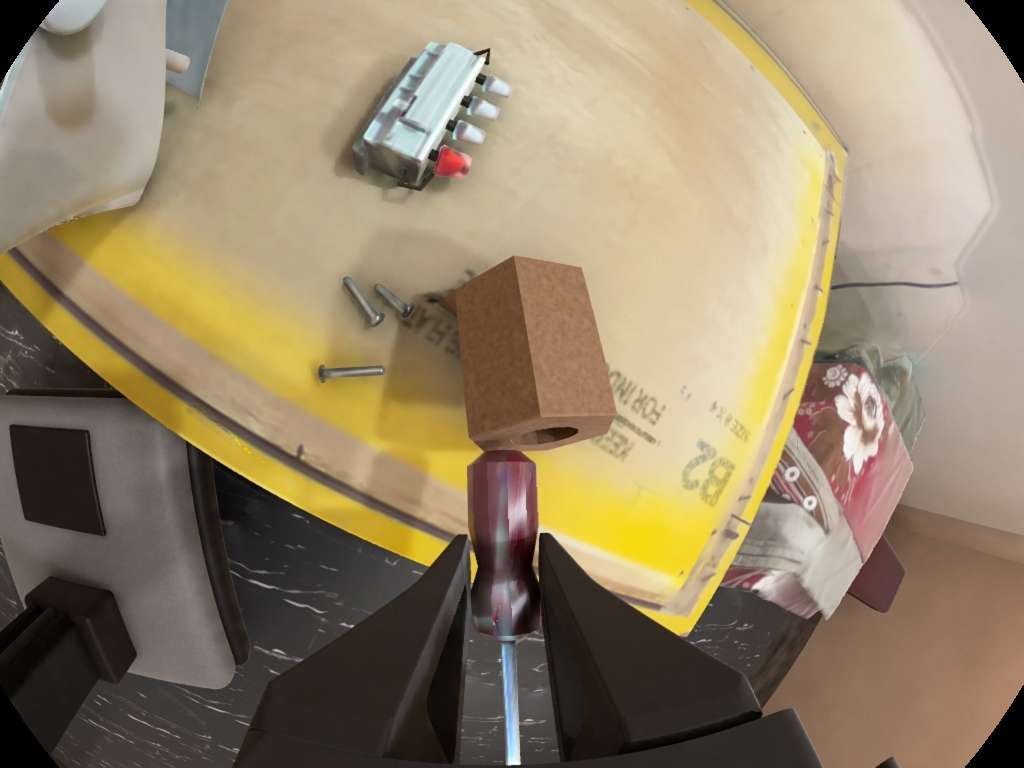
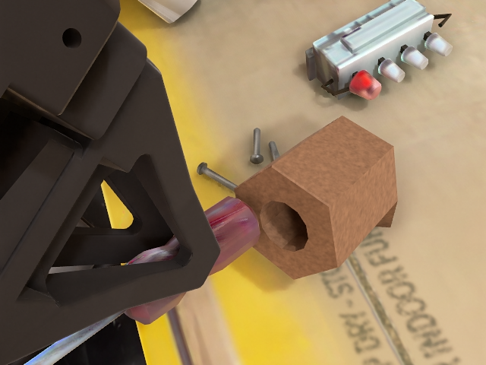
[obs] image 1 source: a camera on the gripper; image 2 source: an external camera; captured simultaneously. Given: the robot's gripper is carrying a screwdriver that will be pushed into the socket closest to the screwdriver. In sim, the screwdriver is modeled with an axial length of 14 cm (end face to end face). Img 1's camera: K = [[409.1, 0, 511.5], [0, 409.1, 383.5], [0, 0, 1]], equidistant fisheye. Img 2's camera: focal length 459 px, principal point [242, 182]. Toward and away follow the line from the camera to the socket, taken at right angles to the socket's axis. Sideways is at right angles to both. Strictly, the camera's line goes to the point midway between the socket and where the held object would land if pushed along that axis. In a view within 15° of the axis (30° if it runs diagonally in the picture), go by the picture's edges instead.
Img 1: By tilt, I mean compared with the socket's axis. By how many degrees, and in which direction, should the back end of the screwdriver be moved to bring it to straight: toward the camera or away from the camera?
2°, toward the camera

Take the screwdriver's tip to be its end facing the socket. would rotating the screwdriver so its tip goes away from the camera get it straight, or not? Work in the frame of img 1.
yes

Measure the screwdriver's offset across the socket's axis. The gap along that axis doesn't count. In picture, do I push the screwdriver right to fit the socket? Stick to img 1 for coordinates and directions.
Yes

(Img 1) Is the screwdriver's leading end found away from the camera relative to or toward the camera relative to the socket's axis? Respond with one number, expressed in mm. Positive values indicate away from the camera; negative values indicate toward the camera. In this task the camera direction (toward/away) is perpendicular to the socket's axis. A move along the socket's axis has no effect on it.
-3

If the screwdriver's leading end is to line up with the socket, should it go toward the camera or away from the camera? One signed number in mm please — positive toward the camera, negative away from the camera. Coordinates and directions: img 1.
-3
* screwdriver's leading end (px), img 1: [501, 452]
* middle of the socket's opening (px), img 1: [544, 436]
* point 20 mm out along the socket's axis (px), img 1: [554, 500]
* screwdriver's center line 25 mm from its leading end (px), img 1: [504, 536]
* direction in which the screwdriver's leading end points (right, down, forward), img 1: [-0.03, -0.95, 0.31]
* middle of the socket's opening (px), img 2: [283, 226]
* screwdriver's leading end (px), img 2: [246, 215]
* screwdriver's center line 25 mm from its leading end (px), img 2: [197, 250]
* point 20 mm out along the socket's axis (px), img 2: [249, 255]
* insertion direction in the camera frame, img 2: [0.62, -0.44, 0.65]
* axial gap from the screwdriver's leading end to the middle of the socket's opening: 4 mm
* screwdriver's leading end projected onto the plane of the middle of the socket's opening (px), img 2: [252, 210]
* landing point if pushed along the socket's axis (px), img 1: [500, 440]

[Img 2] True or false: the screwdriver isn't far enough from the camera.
False

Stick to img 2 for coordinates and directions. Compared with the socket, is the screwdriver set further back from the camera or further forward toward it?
Further back
